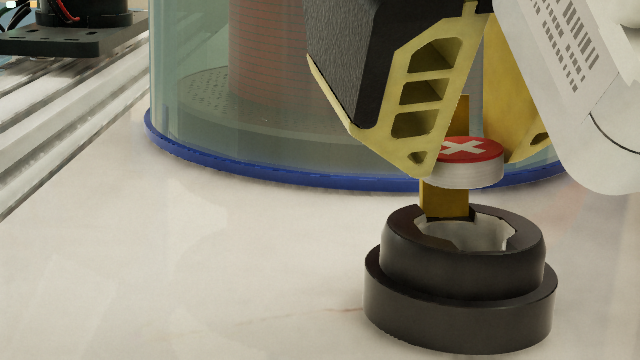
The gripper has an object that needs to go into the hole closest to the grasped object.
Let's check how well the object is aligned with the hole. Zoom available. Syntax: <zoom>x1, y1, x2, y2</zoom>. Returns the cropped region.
<zoom>390, 130, 600, 340</zoom>
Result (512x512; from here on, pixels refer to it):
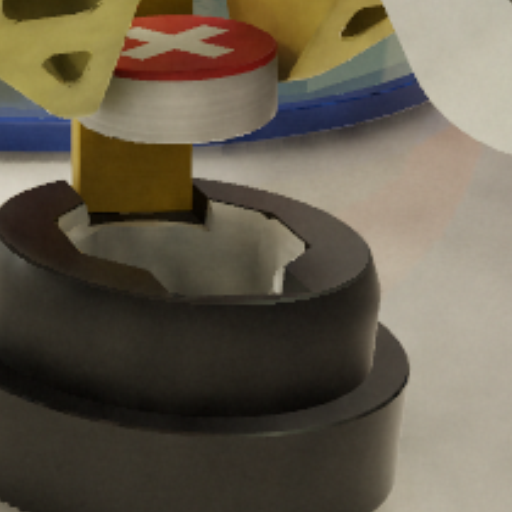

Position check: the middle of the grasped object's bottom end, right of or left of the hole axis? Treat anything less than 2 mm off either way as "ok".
left

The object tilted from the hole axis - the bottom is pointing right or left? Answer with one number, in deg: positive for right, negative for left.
+5

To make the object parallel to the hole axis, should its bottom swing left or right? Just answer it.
left

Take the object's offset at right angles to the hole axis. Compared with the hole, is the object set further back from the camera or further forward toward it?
Further back

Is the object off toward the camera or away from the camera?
away from the camera

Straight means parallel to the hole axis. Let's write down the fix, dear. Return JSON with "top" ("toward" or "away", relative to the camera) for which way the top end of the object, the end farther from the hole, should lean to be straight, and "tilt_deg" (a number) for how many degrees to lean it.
{"top": "away", "tilt_deg": 3}

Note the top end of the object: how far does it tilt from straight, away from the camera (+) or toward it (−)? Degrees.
-3°

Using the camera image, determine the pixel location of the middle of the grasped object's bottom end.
(174, 112)

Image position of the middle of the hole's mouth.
(186, 238)

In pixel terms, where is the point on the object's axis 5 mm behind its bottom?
(174, 68)

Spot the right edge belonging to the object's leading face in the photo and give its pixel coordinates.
(277, 112)

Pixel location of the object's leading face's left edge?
(73, 111)

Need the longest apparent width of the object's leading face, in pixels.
204

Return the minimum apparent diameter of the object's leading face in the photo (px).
64

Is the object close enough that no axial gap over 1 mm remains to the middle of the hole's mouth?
no

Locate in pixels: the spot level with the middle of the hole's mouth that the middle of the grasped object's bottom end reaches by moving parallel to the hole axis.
(163, 223)

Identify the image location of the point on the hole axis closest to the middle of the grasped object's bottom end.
(198, 124)
